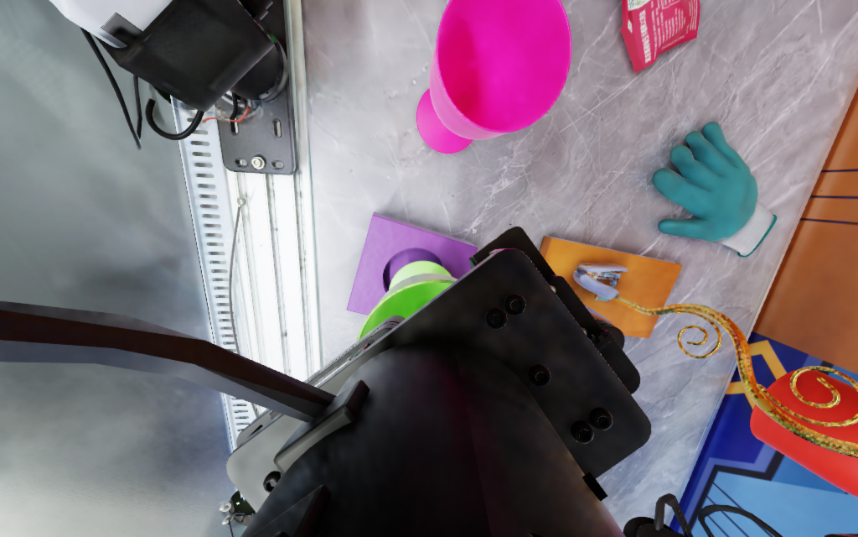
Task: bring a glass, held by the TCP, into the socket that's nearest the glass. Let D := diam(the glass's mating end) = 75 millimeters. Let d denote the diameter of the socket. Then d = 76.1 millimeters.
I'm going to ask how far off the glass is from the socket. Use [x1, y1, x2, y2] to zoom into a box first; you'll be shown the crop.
[350, 210, 500, 360]
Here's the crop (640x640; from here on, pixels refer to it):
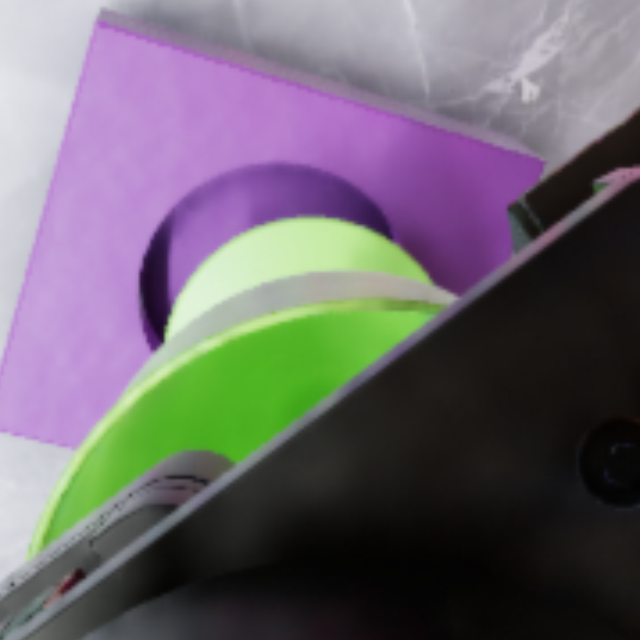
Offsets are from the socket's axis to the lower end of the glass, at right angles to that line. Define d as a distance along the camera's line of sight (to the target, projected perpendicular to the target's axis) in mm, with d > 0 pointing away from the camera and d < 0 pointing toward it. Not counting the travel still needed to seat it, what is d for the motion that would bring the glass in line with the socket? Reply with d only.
-8.8
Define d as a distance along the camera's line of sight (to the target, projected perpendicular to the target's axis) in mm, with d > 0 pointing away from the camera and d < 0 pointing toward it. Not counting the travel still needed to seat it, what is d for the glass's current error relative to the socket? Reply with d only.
8.8
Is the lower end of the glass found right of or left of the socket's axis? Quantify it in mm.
Right, 4.0 mm
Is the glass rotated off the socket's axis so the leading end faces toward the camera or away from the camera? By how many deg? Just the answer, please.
Away, 11°
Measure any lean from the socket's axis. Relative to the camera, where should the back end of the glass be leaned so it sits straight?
Away from the camera
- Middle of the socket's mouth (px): [275, 295]
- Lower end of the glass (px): [310, 362]
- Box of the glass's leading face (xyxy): [164, 217, 453, 502]
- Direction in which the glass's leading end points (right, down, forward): [-0.06, -0.11, 0.99]
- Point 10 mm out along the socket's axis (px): [278, 306]
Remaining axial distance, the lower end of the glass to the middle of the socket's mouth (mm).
Can't tell exactly from this far: roughly 22 to 56 mm. A closer look would settle it.
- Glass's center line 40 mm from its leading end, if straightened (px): [330, 428]
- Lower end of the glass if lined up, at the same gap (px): [286, 335]
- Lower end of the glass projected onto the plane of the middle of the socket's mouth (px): [296, 319]
